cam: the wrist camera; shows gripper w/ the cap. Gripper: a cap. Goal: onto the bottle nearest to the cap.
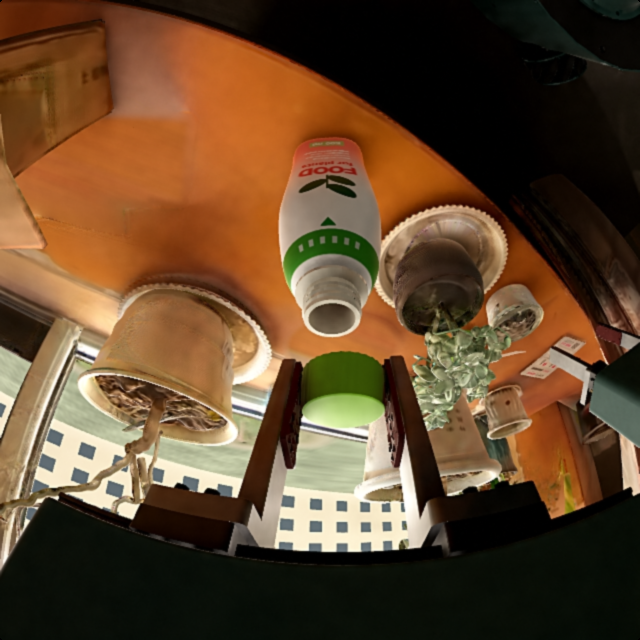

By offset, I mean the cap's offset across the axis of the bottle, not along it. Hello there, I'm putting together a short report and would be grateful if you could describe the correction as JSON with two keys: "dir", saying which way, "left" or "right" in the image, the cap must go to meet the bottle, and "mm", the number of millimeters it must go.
{"dir": "left", "mm": 4}
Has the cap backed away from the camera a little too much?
Yes
